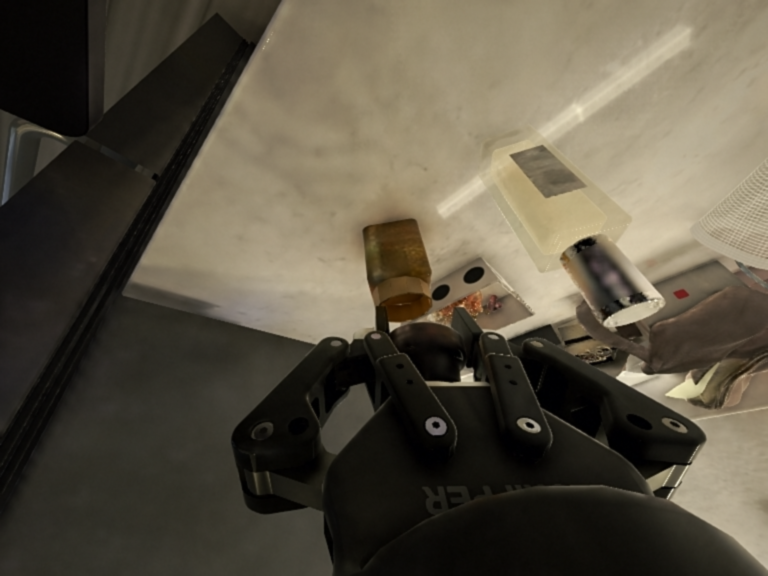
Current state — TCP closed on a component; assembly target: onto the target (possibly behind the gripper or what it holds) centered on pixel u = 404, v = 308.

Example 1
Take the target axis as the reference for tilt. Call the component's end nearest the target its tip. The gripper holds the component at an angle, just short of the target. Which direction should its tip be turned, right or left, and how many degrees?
Left, 8 degrees
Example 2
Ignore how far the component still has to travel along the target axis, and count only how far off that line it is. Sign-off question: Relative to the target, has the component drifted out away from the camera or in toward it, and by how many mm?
In toward the camera, 3.6 mm
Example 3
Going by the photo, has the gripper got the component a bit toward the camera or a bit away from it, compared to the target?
A bit toward the camera, 3.6 mm.
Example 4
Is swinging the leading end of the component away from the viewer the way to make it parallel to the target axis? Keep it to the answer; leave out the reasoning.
no
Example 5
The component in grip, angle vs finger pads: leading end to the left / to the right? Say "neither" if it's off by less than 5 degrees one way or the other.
neither
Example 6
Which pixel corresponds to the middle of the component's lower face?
x=422, y=342
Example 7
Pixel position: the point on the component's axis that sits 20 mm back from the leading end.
x=425, y=373
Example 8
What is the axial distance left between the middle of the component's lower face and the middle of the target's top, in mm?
27.1 mm
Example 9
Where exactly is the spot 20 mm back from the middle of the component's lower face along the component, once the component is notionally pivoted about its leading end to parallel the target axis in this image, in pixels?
x=431, y=376
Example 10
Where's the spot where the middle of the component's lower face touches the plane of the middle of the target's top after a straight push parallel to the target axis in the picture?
x=413, y=303
